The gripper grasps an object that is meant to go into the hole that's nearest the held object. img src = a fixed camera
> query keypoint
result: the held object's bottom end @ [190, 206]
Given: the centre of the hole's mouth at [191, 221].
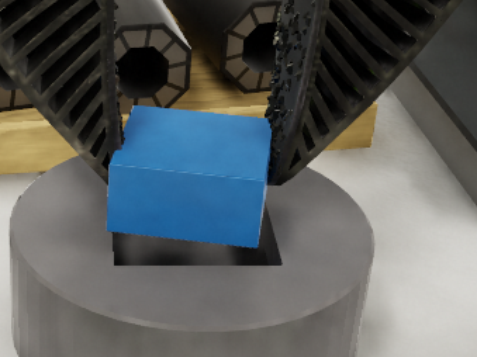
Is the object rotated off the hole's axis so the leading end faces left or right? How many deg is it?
0 deg
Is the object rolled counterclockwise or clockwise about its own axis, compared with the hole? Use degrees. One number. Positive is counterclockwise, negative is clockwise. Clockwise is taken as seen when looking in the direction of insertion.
-12
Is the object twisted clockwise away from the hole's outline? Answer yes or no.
Yes
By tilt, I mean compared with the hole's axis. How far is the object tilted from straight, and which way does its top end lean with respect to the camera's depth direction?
3 degrees, top end away from the camera
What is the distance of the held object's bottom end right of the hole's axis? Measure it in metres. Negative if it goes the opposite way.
0.000
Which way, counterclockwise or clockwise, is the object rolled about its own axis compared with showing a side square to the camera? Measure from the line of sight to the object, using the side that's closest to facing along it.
Clockwise
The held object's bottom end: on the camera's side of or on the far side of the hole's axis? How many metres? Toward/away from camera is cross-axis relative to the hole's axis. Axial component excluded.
0.002 m to the camera's side
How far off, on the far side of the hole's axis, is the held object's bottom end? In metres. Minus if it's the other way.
-0.002
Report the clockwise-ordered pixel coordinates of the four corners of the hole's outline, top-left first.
[107, 182], [259, 182], [283, 265], [114, 266]
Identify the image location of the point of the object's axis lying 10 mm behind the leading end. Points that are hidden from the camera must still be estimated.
[194, 151]
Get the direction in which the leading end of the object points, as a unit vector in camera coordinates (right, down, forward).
[-0.03, 0.85, 0.53]
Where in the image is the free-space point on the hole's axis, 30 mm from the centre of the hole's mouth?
[202, 55]
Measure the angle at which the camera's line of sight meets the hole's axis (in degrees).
59
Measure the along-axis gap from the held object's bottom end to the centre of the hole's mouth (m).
0.004
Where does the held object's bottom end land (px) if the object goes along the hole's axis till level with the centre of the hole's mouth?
[188, 226]
